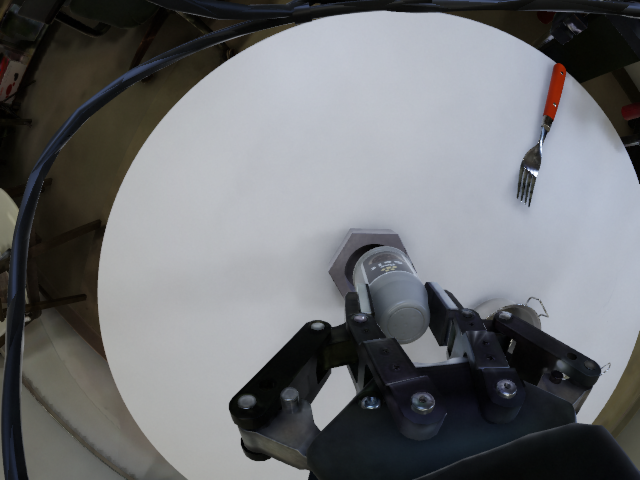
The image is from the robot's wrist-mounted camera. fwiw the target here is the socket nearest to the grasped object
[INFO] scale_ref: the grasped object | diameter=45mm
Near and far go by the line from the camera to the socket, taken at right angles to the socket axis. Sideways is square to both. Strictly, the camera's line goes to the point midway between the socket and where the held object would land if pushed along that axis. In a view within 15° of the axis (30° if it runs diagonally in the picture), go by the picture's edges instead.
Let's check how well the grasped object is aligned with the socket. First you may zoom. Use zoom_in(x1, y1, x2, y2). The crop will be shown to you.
zoom_in(320, 230, 460, 370)
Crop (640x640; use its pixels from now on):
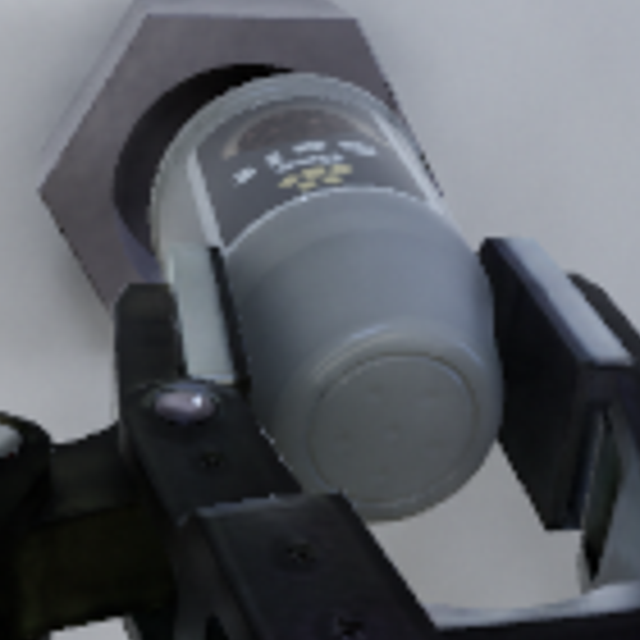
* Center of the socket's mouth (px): (245, 195)
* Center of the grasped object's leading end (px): (288, 207)
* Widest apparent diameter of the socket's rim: 266 px
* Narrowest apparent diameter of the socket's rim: 251 px
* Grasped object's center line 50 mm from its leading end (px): (353, 347)
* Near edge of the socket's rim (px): (184, 80)
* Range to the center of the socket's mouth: 24.5 cm
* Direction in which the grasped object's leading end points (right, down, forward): [0.04, -0.23, 0.97]
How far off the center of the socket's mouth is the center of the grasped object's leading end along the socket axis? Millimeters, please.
Hard to tell at this size: about 16 to 41 mm. A closer look would help.
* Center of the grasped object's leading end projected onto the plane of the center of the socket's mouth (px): (259, 156)
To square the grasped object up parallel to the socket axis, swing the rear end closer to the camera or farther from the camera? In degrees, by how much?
Closer, 3.7°
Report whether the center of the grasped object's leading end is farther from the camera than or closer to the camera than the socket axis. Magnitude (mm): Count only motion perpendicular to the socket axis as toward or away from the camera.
Closer, 5.5 mm
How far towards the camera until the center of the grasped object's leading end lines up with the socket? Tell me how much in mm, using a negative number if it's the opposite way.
-5.5
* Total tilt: 4.0°
